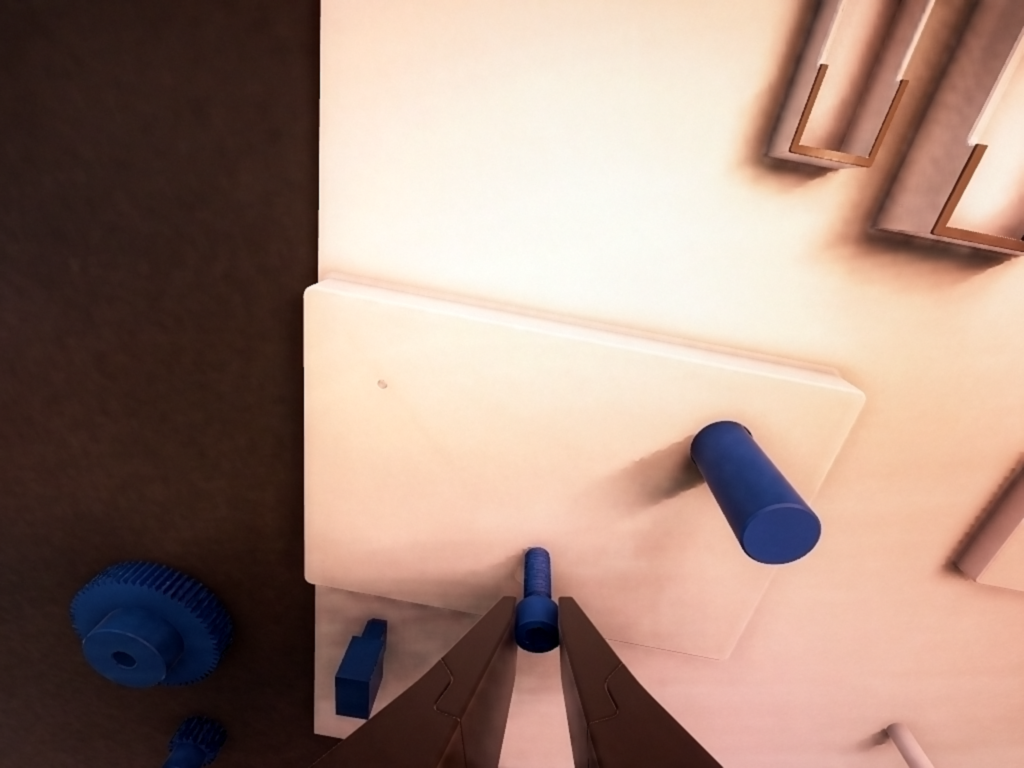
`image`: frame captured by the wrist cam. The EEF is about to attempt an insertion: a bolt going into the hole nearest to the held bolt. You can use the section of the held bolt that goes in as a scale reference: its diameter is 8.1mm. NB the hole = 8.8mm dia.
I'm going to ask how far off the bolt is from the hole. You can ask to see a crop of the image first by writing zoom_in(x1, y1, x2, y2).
zoom_in(410, 480, 580, 650)
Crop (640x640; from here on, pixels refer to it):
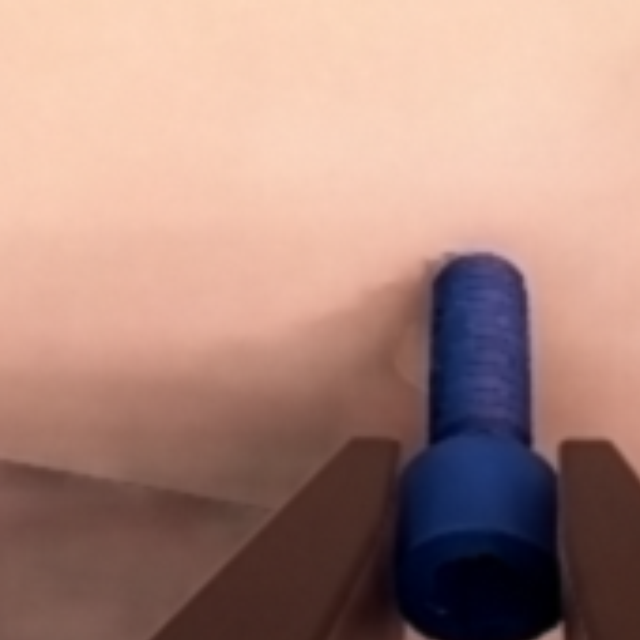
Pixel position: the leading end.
[480, 290]
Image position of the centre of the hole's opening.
[447, 354]
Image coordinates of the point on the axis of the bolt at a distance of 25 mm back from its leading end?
[480, 550]
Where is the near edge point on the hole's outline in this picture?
[448, 314]
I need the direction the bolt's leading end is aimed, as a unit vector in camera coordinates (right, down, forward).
[0.05, -0.40, 0.91]
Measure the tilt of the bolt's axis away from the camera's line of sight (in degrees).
44.3°
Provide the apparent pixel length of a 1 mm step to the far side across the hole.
8.7
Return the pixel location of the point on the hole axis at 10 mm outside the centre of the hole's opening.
[442, 448]
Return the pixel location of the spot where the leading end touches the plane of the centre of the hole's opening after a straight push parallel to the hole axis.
[480, 278]
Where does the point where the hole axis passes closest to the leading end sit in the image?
[446, 366]
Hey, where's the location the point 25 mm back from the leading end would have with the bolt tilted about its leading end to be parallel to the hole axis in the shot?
[473, 546]
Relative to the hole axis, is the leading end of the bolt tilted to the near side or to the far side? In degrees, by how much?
near side, 0.9°
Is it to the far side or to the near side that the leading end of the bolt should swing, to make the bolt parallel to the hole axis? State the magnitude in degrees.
far side, 0.9°
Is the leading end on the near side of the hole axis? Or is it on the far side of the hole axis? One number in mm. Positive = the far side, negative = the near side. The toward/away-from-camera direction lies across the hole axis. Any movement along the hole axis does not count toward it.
-8.7
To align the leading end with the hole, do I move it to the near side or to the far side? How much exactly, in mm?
far side, 8.7 mm
